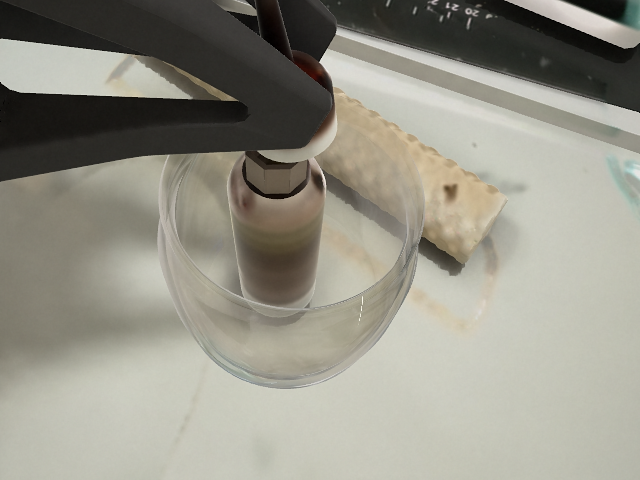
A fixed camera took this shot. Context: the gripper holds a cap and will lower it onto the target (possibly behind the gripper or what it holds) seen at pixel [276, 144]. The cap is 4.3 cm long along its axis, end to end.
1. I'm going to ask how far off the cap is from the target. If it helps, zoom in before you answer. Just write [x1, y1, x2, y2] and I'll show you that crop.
[150, 0, 420, 270]
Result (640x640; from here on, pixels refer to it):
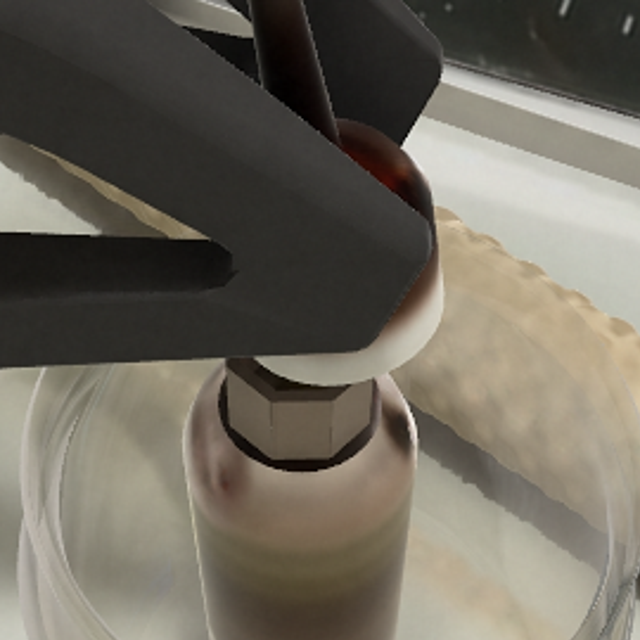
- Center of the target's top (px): (299, 341)
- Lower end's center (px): (341, 312)
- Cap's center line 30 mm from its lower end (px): (287, 59)
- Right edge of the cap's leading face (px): (446, 304)
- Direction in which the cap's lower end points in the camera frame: [0.11, 0.54, 0.84]
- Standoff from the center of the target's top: 5.0 mm
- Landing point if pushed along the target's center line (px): (339, 344)
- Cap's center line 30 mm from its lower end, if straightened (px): (354, 75)
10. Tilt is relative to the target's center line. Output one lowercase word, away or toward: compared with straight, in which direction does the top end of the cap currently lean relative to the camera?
away
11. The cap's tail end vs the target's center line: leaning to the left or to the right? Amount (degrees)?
Left, 10 degrees
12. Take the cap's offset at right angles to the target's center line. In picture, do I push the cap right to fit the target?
No
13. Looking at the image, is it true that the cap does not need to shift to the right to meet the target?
Yes
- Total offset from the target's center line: 4.0 mm
